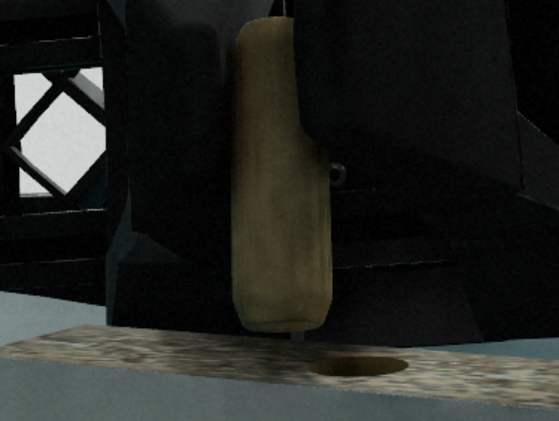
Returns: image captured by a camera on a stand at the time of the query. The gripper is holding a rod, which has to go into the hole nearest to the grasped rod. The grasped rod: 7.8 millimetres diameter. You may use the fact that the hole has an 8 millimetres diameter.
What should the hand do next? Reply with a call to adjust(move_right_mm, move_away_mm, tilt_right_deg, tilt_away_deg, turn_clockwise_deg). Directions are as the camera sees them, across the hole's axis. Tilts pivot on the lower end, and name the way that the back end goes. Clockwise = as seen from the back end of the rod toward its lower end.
adjust(5.8, 2.7, 0, -20, 0)
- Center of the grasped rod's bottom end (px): (283, 328)
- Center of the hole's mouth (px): (358, 367)
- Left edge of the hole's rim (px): (306, 368)
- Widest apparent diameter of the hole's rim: 102 px
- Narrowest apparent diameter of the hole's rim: 22 px
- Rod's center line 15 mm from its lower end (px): (279, 141)
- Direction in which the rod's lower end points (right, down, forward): [0.04, 0.94, -0.33]
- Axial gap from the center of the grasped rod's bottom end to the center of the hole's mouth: 3.8 mm
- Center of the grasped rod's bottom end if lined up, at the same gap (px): (357, 319)
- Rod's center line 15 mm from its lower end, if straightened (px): (278, 132)
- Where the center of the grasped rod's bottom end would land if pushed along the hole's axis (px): (284, 377)
